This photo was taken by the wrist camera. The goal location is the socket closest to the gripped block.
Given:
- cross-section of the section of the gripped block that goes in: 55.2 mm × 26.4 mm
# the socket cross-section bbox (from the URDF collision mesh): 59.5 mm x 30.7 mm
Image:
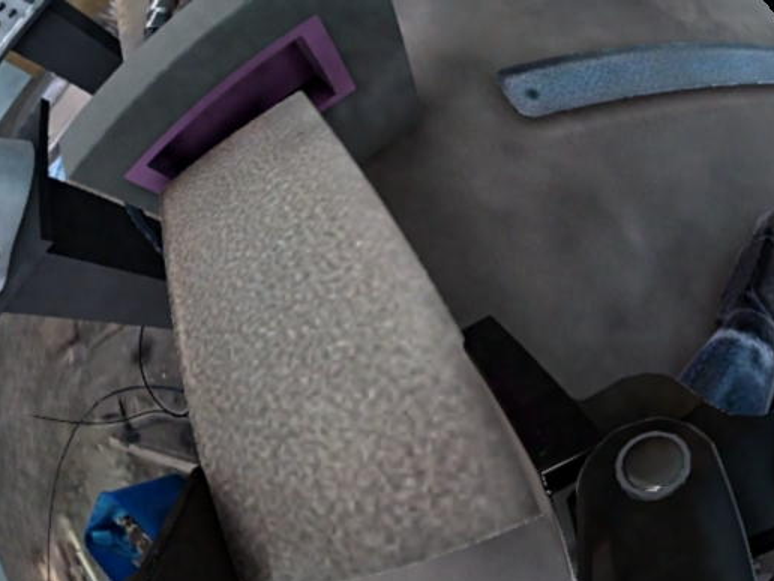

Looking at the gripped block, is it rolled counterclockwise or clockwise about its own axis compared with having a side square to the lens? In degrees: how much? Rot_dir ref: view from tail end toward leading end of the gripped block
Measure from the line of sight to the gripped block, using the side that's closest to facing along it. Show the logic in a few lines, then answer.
Across its leading end, its midline runs from [185, 211] to [322, 118]
Square to the camera, that would run from [169, 193] to [330, 141]
So it's rolled about 21° counterclockwise
Final answer: counterclockwise, 21°

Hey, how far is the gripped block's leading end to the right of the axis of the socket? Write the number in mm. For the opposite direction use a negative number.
-6.8

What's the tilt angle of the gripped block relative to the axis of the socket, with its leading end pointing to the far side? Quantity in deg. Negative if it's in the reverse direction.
15

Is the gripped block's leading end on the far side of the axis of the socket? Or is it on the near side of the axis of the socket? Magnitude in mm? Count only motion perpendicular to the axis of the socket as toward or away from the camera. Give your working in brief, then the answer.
Leading end at [248, 164], socket at [245, 122]
Gap along the axis ≈ 8.9 mm
Pushed straight in, it lands at [238, 148]
Its miss has a component of 17.8 px to the far side
Scale that way ≈ 2.09 px/mm
Offset = 17.8 / 2.09 = 8.5 mm
Final answer: far side, 8.5 mm

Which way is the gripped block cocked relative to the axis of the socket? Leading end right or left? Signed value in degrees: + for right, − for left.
9

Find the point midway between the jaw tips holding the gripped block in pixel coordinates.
[350, 432]

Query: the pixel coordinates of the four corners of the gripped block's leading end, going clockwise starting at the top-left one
[158, 191], [302, 88], [339, 145], [209, 229]

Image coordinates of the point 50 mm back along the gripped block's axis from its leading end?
[285, 281]

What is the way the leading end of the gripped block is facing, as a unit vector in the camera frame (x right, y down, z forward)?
[-0.31, -0.87, 0.39]

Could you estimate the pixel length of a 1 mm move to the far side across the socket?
2.2

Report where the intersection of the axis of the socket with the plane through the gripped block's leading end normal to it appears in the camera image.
[256, 137]

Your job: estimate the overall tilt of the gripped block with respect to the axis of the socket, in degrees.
17°
